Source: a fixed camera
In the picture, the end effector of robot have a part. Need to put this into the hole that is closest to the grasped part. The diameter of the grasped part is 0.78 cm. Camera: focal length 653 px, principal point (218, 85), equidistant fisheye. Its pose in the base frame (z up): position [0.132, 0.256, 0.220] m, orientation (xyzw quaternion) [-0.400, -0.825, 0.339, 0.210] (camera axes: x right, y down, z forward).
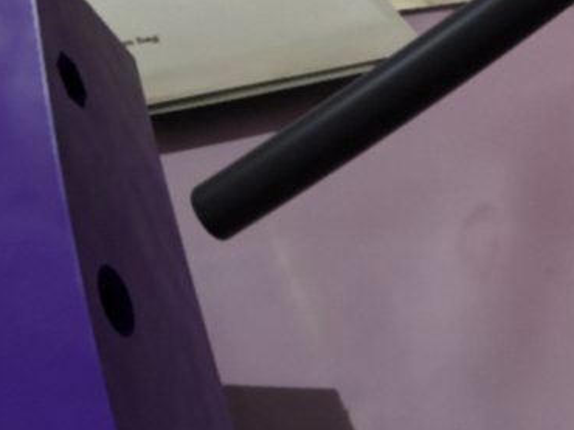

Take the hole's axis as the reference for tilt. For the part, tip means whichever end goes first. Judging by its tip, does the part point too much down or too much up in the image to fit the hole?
down

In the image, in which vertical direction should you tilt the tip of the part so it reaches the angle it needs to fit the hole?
Up
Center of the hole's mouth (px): (116, 300)

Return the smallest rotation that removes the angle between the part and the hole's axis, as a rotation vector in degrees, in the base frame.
[-9, -6, -6]
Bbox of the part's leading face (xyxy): [186, 191, 223, 243]
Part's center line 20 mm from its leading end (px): (337, 131)

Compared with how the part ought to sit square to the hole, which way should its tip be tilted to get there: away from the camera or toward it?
Toward it

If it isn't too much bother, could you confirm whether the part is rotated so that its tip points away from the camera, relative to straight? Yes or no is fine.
Yes
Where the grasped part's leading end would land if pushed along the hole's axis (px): (116, 249)

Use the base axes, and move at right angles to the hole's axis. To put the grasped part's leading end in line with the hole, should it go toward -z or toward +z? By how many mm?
+z, 1.4 mm
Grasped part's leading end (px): (205, 217)
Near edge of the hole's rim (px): (102, 307)

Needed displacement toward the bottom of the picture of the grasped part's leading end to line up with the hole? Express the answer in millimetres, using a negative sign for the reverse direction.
+6.3

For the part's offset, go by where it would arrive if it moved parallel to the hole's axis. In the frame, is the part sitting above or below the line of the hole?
Above

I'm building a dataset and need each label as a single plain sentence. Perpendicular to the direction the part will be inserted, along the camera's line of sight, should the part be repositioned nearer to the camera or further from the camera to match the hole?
It should be repositioned nearer to the camera.

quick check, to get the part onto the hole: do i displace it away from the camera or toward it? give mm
toward the camera, 5.9 mm
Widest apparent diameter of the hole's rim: 77 px
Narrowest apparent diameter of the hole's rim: 29 px
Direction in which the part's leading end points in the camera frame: [-0.81, 0.56, 0.16]
